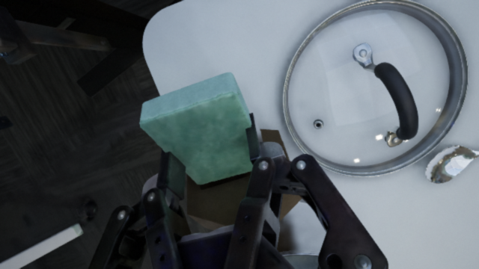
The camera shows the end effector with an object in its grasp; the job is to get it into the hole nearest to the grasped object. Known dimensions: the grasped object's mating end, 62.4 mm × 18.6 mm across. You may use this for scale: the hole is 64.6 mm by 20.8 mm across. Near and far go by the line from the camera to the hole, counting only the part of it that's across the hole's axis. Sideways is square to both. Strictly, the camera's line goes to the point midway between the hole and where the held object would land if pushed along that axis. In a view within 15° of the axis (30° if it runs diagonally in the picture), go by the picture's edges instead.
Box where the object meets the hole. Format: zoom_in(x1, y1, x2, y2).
zoom_in(110, 89, 290, 269)
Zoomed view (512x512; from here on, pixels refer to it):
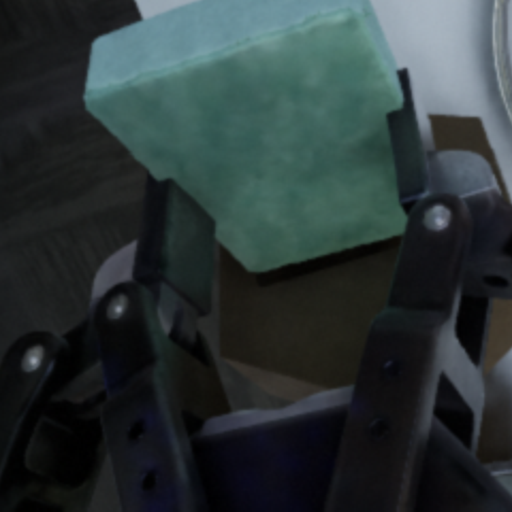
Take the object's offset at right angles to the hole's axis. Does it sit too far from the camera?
No.
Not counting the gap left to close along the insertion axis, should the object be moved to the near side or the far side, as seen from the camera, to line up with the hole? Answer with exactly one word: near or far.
far
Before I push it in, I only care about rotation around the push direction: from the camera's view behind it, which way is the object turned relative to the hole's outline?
Clockwise
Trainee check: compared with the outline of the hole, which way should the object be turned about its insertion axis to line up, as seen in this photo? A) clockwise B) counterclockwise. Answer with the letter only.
B
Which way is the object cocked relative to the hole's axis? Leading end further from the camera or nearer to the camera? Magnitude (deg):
2° further
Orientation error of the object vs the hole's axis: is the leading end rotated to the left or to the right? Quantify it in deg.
1° left
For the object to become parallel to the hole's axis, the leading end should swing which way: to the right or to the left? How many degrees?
1° right
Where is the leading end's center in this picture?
[350, 225]
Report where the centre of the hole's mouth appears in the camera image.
[355, 230]
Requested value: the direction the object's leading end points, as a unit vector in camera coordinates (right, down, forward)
[0.32, 0.59, 0.74]
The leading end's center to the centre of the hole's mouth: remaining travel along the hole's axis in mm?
5.1 mm
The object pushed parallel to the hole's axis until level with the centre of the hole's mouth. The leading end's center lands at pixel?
[356, 234]
